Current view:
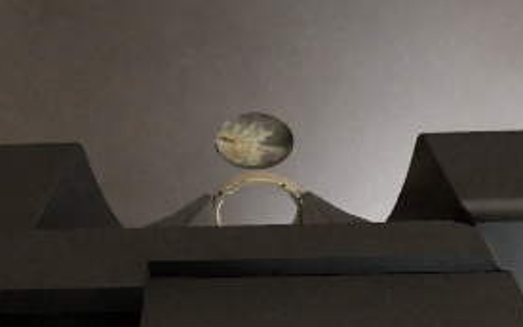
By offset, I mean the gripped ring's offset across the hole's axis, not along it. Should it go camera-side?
No.

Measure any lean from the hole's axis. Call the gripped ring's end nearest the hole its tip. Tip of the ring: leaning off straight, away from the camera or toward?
Away
